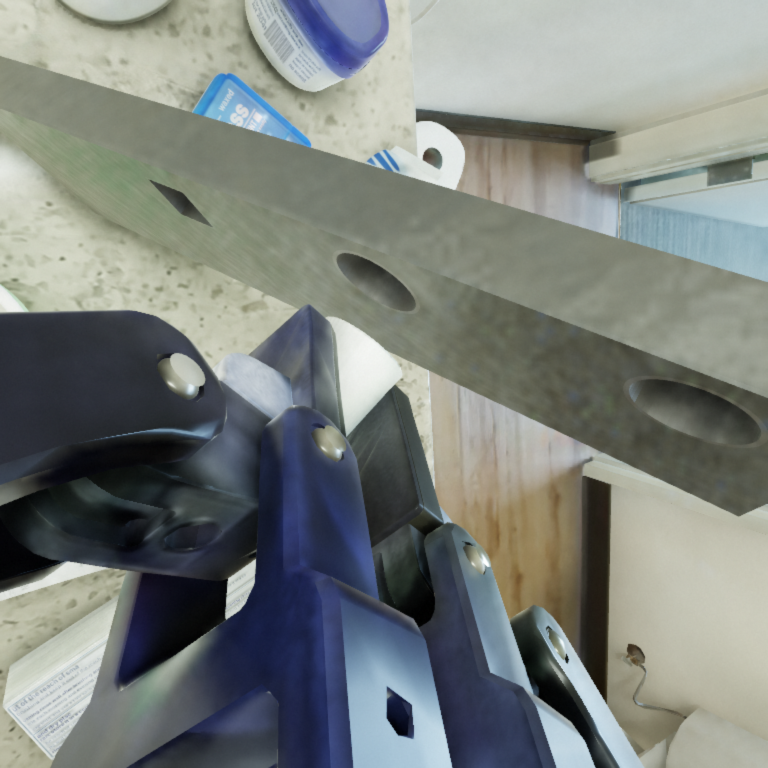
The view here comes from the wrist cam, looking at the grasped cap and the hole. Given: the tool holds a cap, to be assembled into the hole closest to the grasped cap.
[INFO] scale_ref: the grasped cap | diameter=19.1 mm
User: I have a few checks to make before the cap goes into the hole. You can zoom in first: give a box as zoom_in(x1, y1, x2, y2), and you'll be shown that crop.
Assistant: zoom_in(290, 210, 560, 480)
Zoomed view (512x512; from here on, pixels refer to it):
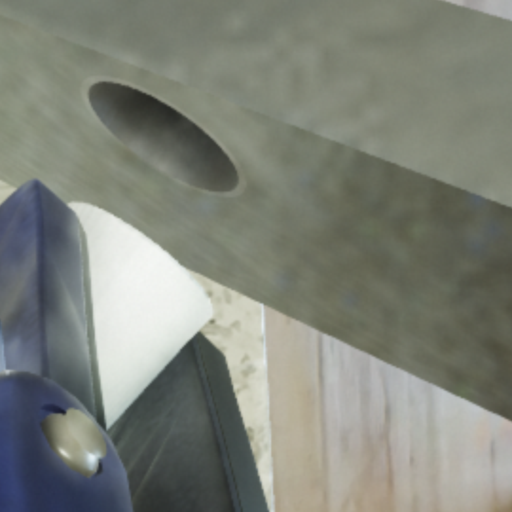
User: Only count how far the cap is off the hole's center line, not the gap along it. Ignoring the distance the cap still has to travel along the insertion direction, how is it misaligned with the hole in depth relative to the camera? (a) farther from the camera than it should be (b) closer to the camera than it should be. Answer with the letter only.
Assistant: b
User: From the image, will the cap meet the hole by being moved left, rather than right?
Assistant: Yes
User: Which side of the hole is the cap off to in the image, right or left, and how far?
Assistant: Right, 5.1 mm
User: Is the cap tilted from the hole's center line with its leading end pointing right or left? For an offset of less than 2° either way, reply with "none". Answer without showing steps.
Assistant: Right
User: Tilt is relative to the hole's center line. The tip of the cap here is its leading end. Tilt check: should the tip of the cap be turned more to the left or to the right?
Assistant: left
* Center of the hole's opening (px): (162, 139)
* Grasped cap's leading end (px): (142, 257)
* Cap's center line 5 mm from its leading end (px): (113, 295)
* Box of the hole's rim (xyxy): [88, 81, 238, 192]
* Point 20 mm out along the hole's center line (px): (67, 286)
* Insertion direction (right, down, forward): [0.52, -0.83, 0.19]
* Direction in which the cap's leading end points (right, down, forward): [0.59, -0.79, 0.18]
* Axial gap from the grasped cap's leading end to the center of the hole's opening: 14.1 mm
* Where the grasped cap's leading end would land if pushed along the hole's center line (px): (211, 149)
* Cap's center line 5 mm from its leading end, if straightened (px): (116, 297)
